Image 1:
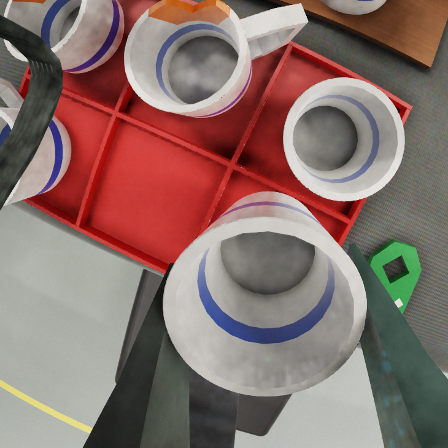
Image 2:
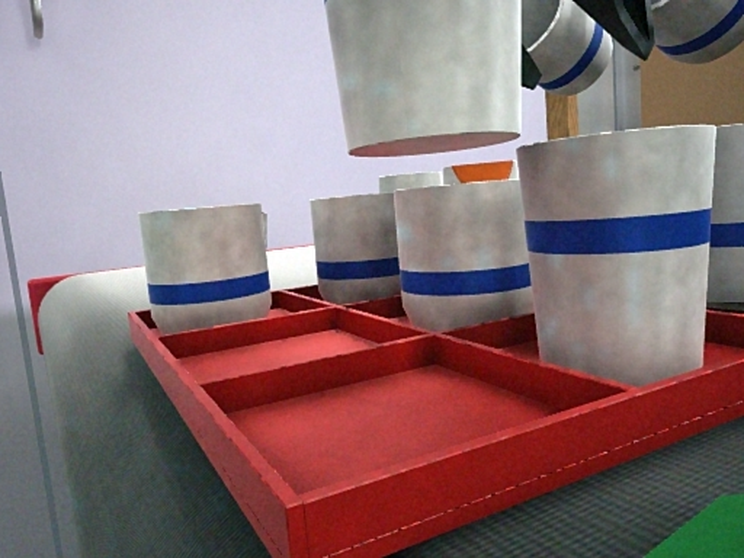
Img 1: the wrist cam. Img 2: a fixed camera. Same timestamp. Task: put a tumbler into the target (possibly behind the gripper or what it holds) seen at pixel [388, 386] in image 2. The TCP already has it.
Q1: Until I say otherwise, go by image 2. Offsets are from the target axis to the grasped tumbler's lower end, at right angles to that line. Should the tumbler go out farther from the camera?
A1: No

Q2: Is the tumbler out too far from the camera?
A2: Yes

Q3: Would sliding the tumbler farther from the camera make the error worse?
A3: Yes

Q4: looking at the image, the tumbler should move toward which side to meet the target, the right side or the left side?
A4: the left side

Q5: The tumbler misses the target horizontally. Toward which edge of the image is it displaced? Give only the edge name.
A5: right
